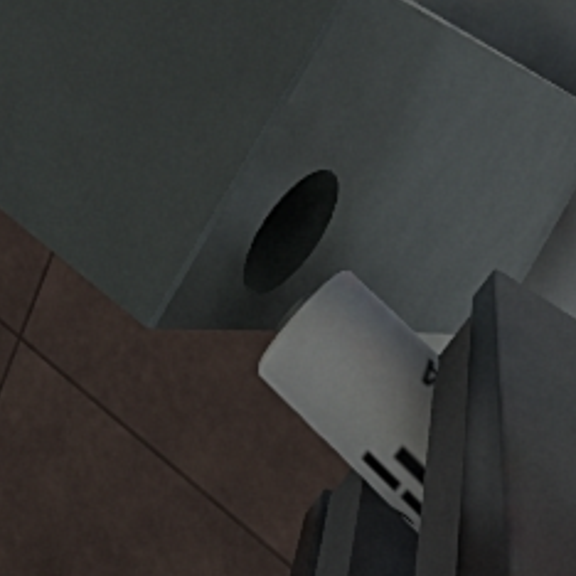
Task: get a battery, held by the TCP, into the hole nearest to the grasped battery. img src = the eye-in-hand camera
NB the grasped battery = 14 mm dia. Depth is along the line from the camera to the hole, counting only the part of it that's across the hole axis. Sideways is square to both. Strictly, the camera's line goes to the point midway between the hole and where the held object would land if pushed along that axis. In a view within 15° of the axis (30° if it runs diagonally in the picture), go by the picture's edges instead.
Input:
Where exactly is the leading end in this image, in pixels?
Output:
(293, 310)

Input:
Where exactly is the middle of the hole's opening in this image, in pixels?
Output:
(292, 232)

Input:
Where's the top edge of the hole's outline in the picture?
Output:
(334, 172)

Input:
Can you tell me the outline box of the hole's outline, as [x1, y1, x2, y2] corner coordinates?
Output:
[243, 169, 338, 294]

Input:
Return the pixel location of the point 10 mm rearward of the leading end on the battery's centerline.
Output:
(362, 377)

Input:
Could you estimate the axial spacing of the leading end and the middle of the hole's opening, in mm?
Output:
3.6 mm

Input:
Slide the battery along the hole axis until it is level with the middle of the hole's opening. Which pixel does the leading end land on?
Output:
(268, 291)

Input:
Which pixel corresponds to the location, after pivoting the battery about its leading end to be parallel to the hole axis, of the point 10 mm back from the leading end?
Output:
(366, 365)

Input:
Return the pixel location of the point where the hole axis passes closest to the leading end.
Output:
(317, 250)

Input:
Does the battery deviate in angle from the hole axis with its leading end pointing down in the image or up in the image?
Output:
up

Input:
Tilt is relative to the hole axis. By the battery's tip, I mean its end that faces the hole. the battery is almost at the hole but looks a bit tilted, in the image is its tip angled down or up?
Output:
its tip is angled up.

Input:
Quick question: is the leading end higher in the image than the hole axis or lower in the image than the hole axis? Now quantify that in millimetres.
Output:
lower, 6.4 mm

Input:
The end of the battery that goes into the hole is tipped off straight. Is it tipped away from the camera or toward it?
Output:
toward

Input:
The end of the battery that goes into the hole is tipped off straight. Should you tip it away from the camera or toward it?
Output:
away

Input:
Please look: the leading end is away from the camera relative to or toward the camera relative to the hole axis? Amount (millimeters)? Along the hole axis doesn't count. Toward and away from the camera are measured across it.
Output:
away, 3.9 mm

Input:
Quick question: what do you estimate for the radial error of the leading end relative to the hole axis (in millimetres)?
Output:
7.5 mm
